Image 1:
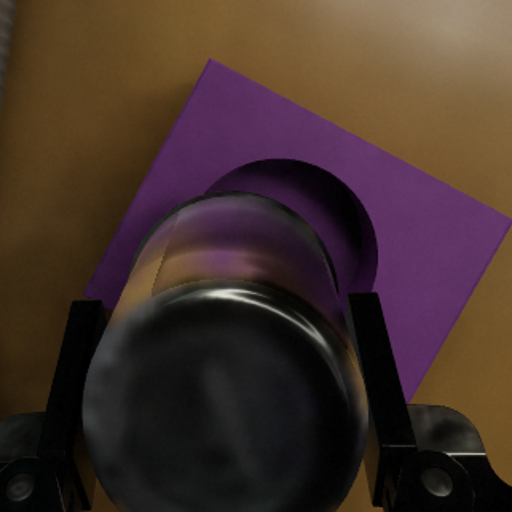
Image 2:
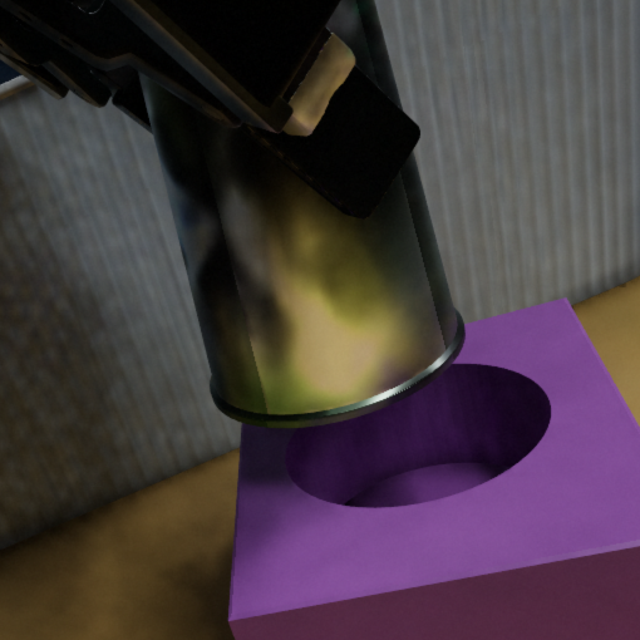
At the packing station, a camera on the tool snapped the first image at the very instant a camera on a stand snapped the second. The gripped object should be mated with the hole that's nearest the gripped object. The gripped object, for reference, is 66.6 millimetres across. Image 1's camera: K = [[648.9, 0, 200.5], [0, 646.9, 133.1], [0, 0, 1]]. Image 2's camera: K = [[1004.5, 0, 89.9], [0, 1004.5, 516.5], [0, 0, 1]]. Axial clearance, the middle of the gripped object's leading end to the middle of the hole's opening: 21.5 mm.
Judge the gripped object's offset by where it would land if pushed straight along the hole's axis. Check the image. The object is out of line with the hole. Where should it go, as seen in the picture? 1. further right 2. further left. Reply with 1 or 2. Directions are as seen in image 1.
1
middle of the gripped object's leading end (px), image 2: [332, 358]
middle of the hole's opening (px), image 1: [279, 255]
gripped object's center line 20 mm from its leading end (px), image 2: [315, 289]
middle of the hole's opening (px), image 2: [411, 430]
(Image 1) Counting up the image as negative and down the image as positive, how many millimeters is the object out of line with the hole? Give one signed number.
+9 mm
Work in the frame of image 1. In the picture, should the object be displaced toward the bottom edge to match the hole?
No
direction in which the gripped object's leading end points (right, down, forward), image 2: [0.34, 0.79, 0.51]
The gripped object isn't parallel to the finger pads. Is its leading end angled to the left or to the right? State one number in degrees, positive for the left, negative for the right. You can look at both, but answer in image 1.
0
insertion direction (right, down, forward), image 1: [0.08, -0.01, 1.00]
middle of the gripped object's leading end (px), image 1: [231, 295]
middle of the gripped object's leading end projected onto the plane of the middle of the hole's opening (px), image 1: [234, 279]
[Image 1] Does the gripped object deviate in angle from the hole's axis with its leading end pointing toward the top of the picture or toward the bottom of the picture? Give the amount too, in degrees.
down, 1°
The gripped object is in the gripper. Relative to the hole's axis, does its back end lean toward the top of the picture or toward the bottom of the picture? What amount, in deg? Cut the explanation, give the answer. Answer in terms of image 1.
up, 1°
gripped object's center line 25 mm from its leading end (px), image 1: [230, 317]
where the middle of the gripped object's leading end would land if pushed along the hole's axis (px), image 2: [351, 425]
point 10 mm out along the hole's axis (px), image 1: [280, 261]
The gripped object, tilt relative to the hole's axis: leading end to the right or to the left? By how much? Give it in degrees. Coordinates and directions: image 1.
left, 1°
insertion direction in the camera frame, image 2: [0.36, 0.79, 0.50]
